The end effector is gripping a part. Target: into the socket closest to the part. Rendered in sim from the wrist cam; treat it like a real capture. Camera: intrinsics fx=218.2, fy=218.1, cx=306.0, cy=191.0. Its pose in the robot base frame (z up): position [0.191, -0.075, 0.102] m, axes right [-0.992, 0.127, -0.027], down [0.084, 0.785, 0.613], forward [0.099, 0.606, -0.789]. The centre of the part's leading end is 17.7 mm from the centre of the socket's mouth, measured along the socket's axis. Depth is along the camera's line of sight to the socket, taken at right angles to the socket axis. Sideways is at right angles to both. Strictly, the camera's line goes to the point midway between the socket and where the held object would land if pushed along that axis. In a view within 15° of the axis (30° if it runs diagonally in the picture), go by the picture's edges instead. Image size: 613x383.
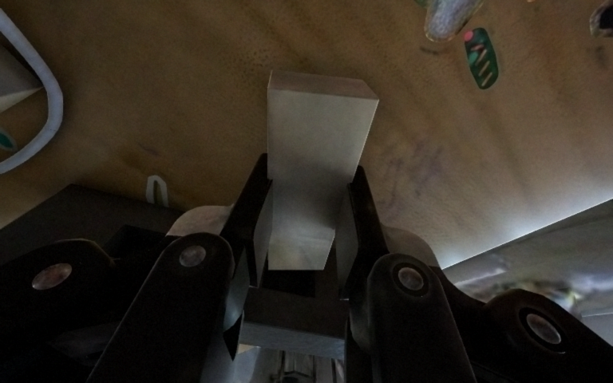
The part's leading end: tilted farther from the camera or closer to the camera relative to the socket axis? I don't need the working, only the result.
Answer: farther
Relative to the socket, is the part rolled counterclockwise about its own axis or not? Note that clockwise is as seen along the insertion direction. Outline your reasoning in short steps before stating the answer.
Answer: Across its leading end, its midline runs from (269, 255) to (321, 255)
Matched to the socket, that would run from (269, 252) to (321, 258)
So it's rolled about 7° counterclockwise
Answer: yes
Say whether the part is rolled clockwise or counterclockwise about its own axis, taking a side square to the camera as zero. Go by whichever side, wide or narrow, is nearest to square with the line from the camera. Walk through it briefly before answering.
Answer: Across its leading end, its midline runs from (269, 255) to (321, 255)
Square to the camera, that would run from (269, 251) to (321, 259)
So it's rolled about 9° counterclockwise
Answer: counterclockwise
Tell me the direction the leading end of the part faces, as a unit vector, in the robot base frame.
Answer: [0.24, 0.97, -0.06]
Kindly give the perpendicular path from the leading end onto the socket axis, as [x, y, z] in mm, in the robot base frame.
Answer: [-2.2, 1.1, 0.1]
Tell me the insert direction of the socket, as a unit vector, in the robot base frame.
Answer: [0.43, 0.90, 0.00]
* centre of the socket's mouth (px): (290, 276)
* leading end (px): (295, 255)
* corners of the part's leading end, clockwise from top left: (270, 242), (320, 242), (323, 270), (268, 270)
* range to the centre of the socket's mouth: 12.0 cm
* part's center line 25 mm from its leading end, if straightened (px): (314, 219)
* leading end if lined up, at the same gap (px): (300, 256)
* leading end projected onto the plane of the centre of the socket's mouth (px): (285, 275)
